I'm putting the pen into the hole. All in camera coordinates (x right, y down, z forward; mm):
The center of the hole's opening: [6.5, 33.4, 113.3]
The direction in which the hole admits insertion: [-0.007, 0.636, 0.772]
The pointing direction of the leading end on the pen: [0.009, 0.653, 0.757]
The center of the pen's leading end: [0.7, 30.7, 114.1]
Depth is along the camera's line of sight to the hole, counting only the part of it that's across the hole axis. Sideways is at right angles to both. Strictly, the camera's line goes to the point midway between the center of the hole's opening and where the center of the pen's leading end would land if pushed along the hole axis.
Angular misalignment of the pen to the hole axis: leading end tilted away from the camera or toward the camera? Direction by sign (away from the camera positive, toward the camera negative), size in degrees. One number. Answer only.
-1

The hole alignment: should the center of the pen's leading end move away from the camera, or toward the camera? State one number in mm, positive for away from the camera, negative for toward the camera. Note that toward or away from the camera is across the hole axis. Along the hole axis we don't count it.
-2.0

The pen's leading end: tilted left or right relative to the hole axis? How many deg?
Right, 1 degree

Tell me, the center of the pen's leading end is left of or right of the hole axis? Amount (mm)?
Left, 6.0 mm
